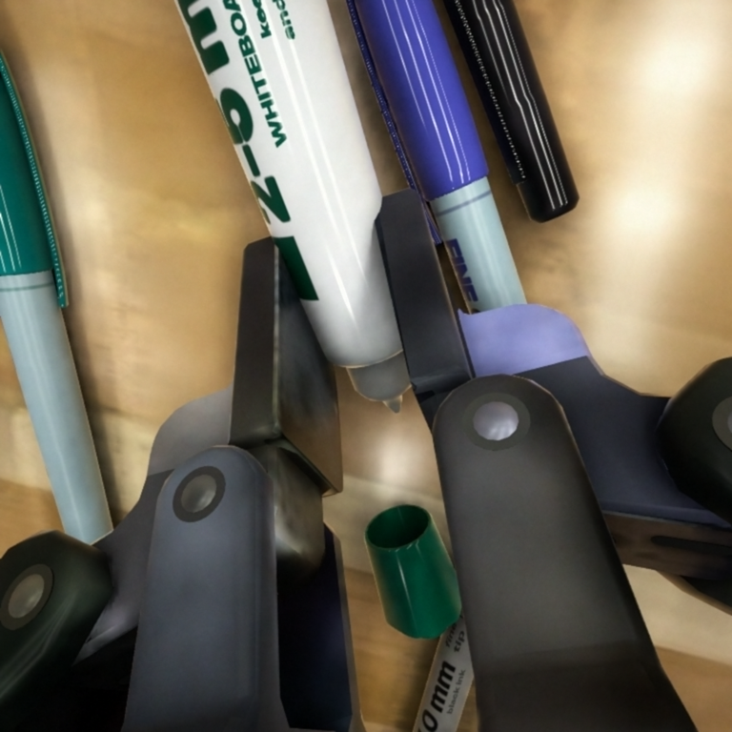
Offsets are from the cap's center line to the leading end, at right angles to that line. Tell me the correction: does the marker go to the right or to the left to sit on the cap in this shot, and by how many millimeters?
To the left, 7 millimeters

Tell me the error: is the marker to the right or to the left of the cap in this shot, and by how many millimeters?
To the right, 7 millimeters

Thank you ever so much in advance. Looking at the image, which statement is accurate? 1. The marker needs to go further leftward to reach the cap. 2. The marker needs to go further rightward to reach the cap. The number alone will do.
1

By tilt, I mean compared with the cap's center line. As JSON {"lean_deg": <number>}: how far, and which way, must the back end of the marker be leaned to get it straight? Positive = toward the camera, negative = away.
{"lean_deg": -11.8}

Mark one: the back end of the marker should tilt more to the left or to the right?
right

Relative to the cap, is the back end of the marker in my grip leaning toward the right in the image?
No

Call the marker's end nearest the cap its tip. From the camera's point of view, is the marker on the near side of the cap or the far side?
The near side.

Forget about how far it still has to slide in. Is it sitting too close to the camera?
Yes
